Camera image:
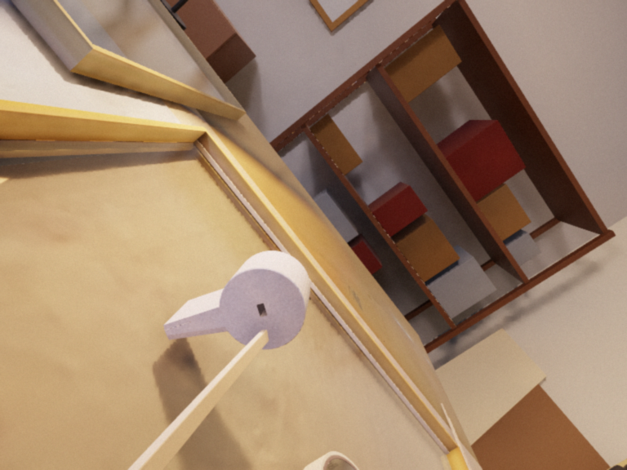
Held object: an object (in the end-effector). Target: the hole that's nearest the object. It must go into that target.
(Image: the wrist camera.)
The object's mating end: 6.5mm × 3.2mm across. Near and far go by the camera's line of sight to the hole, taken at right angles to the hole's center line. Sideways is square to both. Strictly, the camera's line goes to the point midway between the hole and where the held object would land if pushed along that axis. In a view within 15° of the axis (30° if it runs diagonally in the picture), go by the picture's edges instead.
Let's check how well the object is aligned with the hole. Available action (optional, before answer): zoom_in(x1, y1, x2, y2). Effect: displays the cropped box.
zoom_in(220, 280, 320, 380)
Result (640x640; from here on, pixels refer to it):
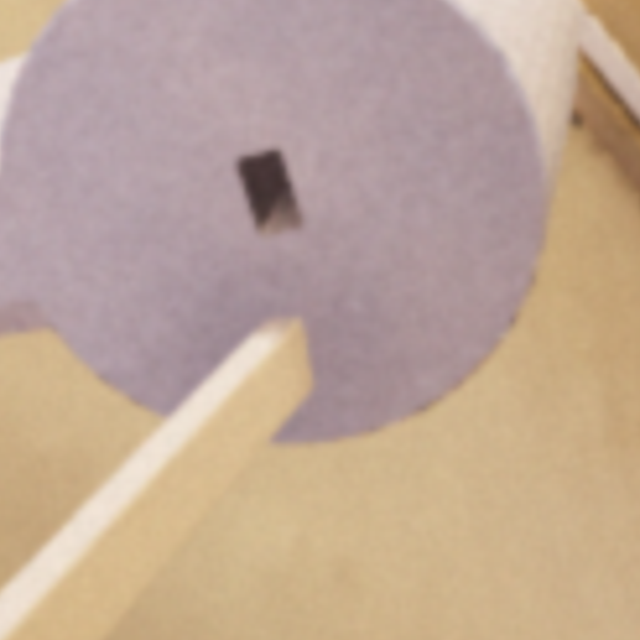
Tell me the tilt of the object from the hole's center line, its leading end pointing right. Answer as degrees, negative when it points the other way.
+8
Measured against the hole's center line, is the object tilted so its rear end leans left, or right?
left
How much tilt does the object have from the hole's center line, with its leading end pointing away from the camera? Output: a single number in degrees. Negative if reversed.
+7
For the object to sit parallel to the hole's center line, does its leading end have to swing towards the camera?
yes
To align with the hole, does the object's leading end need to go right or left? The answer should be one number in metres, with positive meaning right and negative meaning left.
-0.007
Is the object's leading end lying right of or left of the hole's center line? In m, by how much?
right, 0.007 m
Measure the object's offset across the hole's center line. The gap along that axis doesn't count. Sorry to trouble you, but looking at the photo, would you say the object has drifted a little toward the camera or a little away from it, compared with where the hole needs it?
away
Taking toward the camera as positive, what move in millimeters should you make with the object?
5 mm
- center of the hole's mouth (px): [269, 193]
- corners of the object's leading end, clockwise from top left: [262, 322], [300, 315], [315, 389], [276, 395]
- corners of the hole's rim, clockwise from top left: [234, 159], [280, 148], [305, 227], [259, 238]
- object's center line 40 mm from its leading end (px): [120, 554]
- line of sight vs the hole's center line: 26°
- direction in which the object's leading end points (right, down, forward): [0.14, -0.05, 0.99]
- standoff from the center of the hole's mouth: 0.015 m
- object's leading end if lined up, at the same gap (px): [233, 269]
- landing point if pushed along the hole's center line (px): [321, 273]
